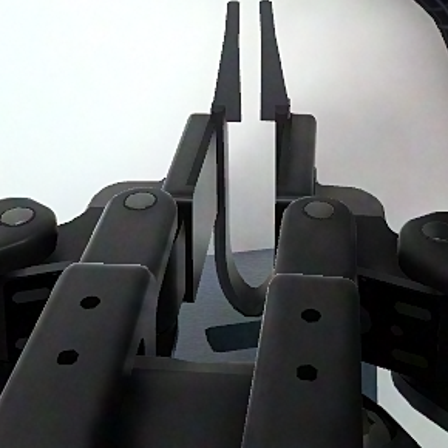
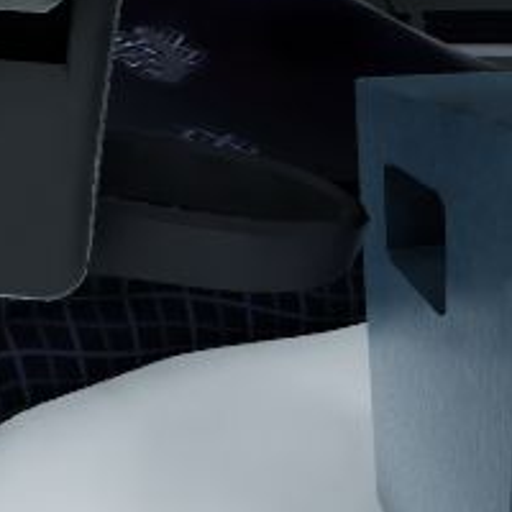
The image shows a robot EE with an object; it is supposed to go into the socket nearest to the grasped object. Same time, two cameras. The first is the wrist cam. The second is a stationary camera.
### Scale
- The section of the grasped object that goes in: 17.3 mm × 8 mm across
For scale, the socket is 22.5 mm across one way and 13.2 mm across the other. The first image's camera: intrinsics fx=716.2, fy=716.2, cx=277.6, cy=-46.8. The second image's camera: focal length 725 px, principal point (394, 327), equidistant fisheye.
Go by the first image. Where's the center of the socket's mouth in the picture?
(253, 333)
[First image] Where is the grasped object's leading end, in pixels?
(253, 307)
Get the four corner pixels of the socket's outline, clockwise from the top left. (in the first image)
(202, 328), (291, 316), (307, 340), (212, 353)
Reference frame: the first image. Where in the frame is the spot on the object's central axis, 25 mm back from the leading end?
(252, 216)
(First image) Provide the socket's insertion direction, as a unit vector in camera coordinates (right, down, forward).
[0.01, 1.00, -0.06]
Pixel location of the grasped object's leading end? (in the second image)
(357, 237)
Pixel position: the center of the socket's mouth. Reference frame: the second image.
(411, 232)
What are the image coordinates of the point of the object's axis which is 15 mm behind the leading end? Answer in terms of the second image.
(224, 213)
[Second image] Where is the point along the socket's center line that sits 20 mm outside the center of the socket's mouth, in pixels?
(232, 254)
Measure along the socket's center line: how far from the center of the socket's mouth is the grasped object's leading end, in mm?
6.3 mm
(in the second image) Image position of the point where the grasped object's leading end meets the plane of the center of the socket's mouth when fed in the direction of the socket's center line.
(412, 230)
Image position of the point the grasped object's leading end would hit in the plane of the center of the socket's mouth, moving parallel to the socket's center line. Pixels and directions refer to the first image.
(253, 334)
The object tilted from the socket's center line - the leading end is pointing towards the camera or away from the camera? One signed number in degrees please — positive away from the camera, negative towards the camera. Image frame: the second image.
+11
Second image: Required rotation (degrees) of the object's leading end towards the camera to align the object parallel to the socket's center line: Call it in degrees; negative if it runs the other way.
+11
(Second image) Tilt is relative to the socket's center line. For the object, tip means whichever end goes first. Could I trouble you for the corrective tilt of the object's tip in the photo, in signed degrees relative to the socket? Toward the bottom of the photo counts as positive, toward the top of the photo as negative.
-16°
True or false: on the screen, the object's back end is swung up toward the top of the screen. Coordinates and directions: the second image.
True
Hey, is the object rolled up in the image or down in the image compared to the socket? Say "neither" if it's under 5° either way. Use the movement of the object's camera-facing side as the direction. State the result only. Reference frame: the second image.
down
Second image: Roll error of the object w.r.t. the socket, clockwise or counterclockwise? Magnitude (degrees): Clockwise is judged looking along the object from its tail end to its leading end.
20° clockwise
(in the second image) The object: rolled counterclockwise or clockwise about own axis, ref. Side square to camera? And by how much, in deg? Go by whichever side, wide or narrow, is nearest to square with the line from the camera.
32° clockwise
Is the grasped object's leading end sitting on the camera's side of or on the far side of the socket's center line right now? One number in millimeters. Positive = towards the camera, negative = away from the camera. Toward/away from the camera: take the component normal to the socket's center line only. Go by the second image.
+0.3
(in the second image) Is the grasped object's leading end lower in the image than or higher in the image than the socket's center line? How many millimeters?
0.2 mm higher
